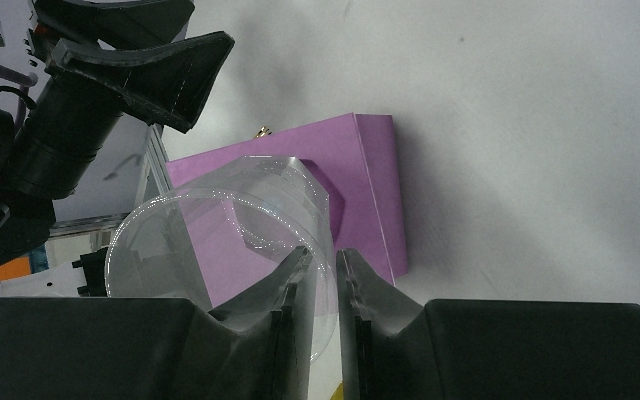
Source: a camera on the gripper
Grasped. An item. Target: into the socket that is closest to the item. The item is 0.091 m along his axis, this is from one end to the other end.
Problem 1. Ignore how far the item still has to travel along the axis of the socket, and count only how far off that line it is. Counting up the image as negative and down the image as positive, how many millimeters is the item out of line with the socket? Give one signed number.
-6.3 mm
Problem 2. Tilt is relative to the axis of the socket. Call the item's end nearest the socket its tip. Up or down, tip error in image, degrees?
Up 10°
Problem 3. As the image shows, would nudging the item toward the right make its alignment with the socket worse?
No
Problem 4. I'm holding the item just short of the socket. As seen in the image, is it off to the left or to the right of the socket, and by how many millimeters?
To the left, 7.4 mm
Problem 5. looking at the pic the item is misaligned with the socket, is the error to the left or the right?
to the left
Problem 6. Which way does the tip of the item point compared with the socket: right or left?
Left
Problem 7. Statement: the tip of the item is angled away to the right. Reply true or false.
false
